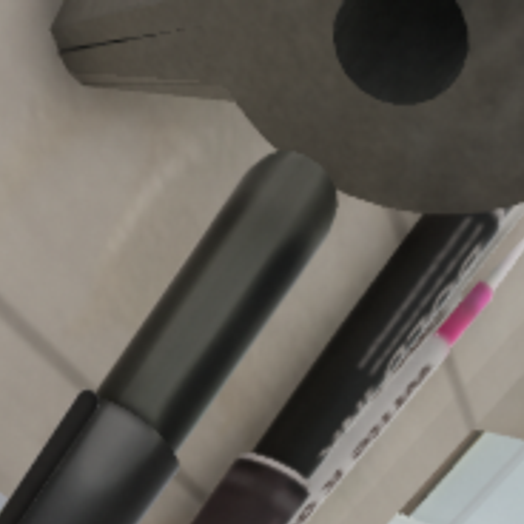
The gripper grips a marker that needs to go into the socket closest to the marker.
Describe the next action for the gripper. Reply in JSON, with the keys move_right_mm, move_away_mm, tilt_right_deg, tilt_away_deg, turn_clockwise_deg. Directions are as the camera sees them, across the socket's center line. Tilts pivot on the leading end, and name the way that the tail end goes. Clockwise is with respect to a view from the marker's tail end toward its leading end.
{"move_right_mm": 0.1, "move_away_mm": -7.2, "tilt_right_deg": 0, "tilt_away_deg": 5, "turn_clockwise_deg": 0}
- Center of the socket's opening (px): (397, 43)
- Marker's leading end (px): (299, 185)
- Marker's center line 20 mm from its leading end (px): (186, 348)
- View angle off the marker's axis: 59°
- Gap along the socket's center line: 9.6 mm
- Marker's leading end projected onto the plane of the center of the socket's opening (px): (362, 92)
